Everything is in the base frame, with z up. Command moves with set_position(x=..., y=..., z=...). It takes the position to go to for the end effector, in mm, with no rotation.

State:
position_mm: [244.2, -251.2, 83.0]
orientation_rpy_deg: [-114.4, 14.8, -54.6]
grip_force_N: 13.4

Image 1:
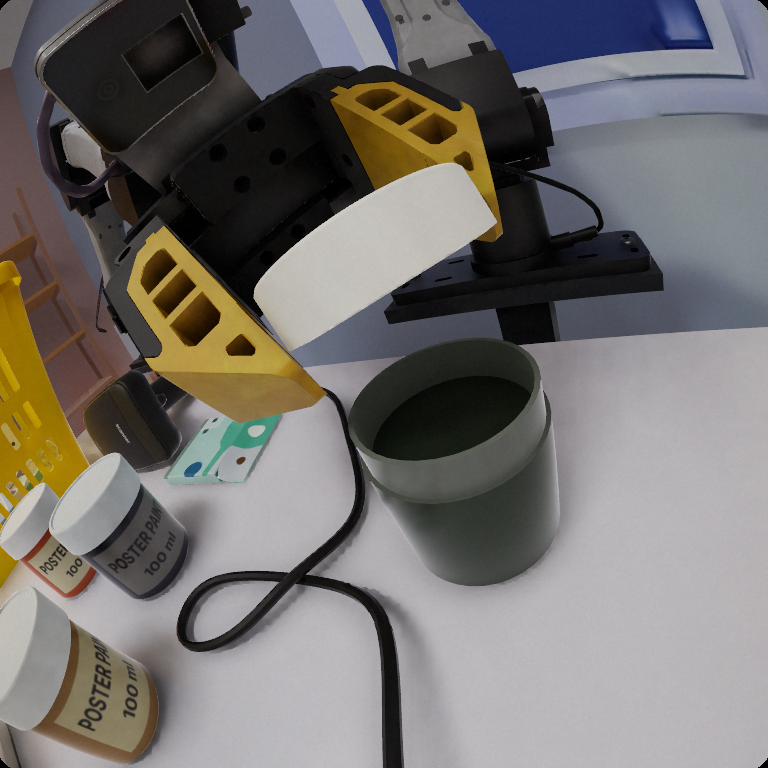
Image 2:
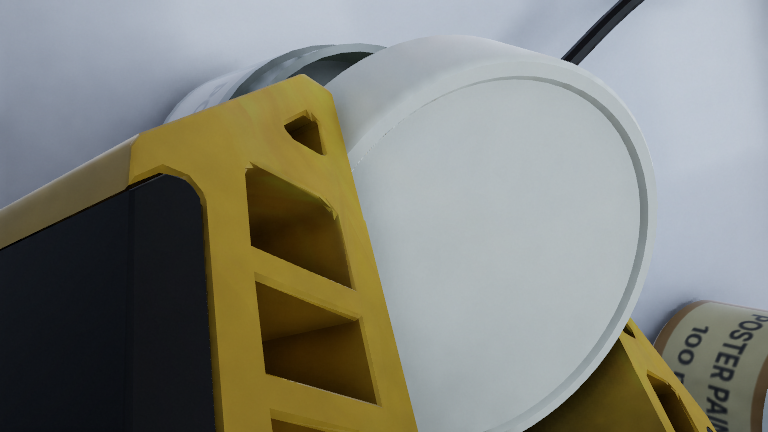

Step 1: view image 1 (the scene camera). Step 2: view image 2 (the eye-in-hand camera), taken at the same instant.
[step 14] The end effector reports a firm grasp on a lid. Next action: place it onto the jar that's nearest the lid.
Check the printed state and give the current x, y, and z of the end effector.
[244.2, -251.2, 83.0]
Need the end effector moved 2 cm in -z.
set_position(x=244.2, y=-251.2, z=63.0)
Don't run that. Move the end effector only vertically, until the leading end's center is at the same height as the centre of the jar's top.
set_position(x=244.2, y=-251.2, z=56.4)
